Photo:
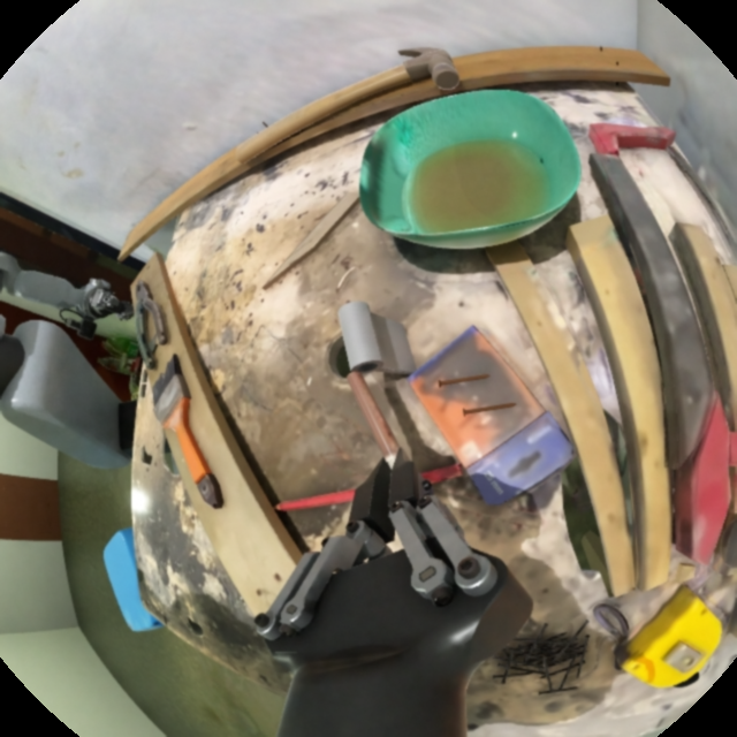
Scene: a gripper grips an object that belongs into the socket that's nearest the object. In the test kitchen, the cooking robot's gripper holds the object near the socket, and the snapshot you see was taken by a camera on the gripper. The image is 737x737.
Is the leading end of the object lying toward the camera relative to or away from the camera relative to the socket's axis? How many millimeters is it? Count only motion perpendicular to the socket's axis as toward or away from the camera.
0.0 mm
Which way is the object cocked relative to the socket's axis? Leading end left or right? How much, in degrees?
13° left
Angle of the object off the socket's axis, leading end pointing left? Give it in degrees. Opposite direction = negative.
13
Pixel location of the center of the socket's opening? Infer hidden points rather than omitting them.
[367, 367]
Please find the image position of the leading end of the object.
[353, 374]
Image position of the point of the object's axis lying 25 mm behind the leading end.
[370, 409]
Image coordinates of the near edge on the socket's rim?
[367, 363]
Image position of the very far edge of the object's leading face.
[353, 376]
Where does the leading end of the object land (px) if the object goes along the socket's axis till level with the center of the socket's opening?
[352, 371]
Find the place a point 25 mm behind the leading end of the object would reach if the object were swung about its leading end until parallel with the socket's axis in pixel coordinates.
[361, 412]
